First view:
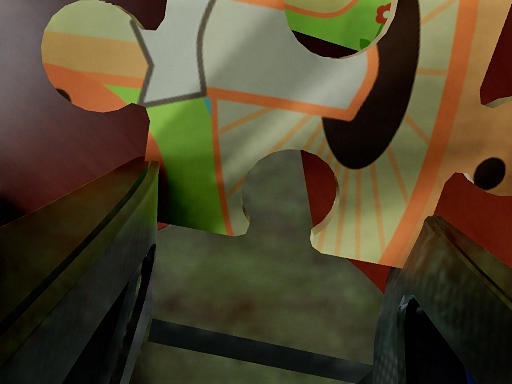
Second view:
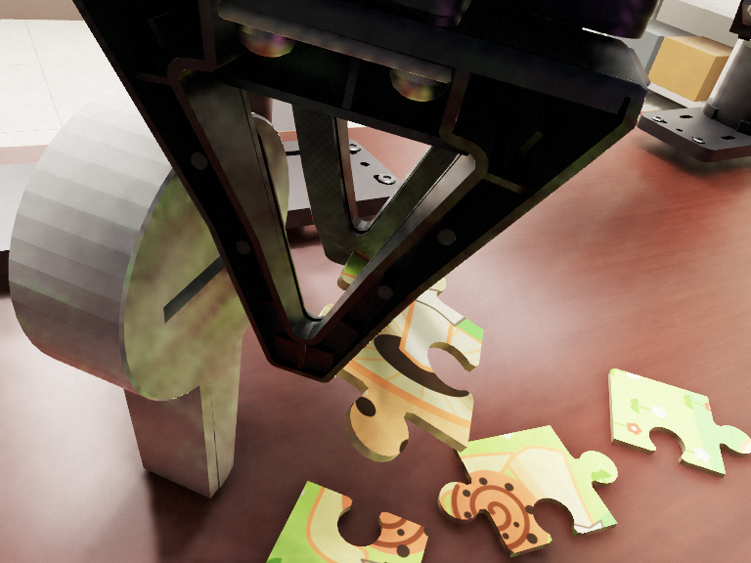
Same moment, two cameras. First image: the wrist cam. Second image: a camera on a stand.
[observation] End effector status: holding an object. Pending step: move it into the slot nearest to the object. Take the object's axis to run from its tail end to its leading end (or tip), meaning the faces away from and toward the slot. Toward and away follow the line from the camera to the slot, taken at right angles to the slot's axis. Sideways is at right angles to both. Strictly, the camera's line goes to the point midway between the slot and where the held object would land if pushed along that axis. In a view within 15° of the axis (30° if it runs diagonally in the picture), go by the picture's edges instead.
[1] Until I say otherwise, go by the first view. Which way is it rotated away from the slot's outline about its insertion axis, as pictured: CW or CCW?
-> CW

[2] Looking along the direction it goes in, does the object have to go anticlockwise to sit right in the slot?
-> Yes

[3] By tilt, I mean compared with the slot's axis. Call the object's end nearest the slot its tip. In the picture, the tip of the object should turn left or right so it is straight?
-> left

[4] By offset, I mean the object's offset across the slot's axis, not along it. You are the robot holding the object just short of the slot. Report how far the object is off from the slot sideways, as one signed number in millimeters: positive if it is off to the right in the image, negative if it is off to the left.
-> -8.4 mm

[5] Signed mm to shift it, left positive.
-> -8.4 mm

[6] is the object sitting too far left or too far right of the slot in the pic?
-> too far left

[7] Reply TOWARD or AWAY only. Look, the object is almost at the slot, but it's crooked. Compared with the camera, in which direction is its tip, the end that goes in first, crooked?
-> TOWARD
